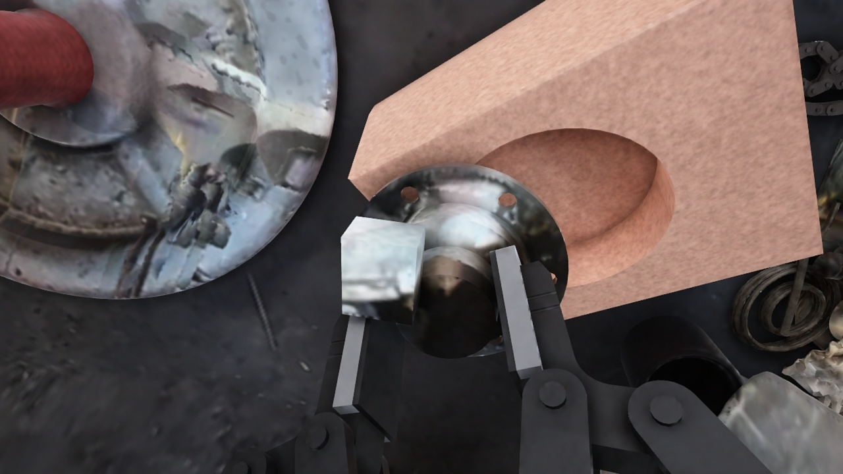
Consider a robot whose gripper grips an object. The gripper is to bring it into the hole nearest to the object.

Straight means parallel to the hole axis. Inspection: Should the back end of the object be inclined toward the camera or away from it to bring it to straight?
The back end should be inclined 19° away from the camera.

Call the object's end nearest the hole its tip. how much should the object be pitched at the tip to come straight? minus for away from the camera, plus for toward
+19°

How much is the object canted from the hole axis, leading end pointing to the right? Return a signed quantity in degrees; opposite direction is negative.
2
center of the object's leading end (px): [456, 264]
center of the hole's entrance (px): [556, 221]
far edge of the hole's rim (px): [551, 288]
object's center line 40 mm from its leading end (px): [438, 343]
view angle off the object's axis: 31 deg
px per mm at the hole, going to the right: 3.0
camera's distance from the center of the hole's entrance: 16.6 cm
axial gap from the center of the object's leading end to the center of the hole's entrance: 18.7 mm
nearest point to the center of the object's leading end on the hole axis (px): [562, 262]
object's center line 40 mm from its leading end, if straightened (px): [449, 377]
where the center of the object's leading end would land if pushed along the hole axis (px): [458, 225]
